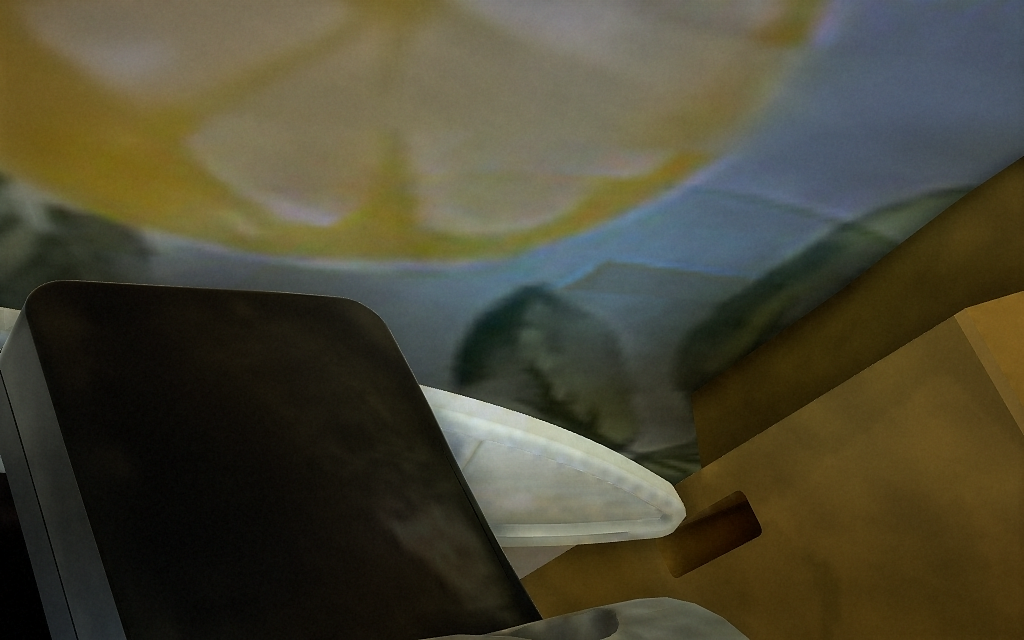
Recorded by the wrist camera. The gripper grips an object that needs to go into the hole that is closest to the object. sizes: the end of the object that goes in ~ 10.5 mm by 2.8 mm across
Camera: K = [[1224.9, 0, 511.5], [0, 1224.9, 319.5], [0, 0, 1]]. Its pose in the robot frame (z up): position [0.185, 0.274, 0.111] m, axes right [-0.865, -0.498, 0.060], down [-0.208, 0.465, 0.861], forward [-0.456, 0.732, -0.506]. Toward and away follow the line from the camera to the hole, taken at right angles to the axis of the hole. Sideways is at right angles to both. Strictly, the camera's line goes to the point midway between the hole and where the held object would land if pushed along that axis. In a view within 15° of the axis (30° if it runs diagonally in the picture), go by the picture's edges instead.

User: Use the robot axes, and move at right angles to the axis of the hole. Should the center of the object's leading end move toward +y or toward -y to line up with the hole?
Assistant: +y

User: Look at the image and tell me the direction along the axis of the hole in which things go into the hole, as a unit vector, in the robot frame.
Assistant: [-0.91, 0.00, -0.41]

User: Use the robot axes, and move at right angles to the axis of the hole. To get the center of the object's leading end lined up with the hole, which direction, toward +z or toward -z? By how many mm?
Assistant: +z, 2.3 mm

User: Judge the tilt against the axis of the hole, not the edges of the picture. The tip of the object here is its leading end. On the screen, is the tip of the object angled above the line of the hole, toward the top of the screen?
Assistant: No

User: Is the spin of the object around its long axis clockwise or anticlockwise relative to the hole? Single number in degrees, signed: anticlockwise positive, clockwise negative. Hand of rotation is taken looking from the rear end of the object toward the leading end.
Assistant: 23

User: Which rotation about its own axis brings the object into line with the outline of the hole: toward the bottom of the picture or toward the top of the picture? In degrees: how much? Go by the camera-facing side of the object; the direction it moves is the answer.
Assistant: Down, 23°

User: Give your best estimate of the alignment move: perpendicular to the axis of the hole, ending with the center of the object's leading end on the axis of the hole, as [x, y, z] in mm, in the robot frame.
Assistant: [-1.0, 1.0, 2.3]

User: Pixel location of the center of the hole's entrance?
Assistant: (706, 536)

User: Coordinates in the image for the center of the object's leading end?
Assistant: (674, 512)

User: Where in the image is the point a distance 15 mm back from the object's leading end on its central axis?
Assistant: (519, 485)

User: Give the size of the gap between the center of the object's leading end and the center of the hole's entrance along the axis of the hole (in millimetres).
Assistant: 2.8 mm

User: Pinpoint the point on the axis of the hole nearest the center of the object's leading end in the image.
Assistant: (682, 546)

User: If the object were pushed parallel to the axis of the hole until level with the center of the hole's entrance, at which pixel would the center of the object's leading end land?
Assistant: (699, 502)

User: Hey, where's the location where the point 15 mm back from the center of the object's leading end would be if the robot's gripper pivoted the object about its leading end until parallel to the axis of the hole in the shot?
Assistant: (529, 568)
